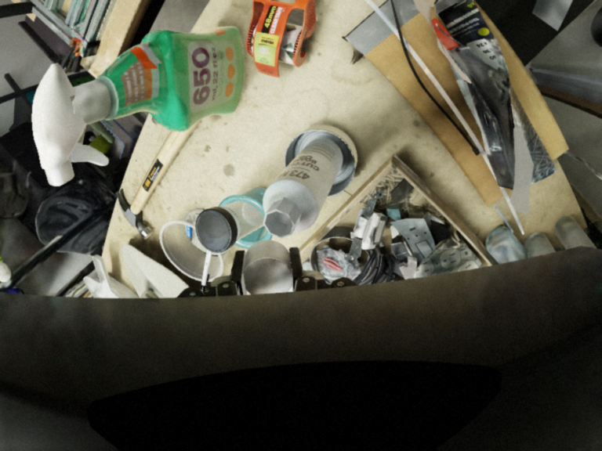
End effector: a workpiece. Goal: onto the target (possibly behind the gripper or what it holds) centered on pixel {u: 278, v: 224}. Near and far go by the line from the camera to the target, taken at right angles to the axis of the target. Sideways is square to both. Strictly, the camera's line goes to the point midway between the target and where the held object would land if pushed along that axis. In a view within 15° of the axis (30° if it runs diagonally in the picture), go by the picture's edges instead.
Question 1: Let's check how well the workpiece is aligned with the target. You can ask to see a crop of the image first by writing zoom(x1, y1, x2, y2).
zoom(220, 180, 360, 320)
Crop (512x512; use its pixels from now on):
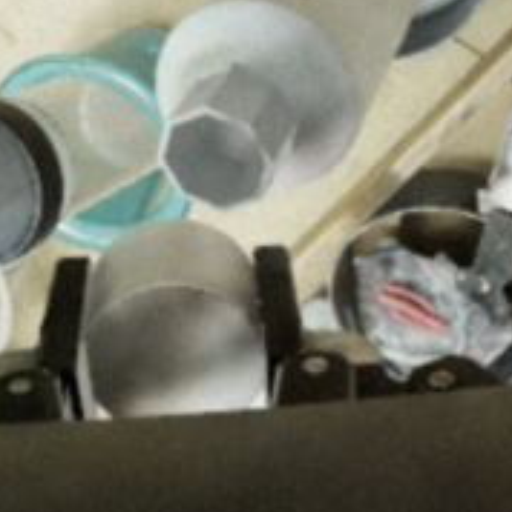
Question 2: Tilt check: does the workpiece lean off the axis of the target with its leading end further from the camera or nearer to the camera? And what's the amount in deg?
19° further
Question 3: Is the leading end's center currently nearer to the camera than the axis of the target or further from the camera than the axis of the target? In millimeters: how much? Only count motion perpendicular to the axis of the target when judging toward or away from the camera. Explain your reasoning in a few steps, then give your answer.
Leading end at (174, 292), target at (213, 161)
Gap along the axis ≈ 38.9 mm
Pushed straight on, it lands at (239, 186)
Its miss has a component of 7.0 px further from the camera
Scale that way ≈ 3.61 px/mm
Offset = 7.0 / 3.61 = 1.9 mm
Answer: 1.9 mm further
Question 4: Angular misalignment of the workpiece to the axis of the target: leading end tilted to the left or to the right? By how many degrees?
14° left
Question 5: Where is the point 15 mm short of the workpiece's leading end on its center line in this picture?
(174, 334)
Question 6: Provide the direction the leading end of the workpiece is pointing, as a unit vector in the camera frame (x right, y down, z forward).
[-0.09, -0.39, 0.91]
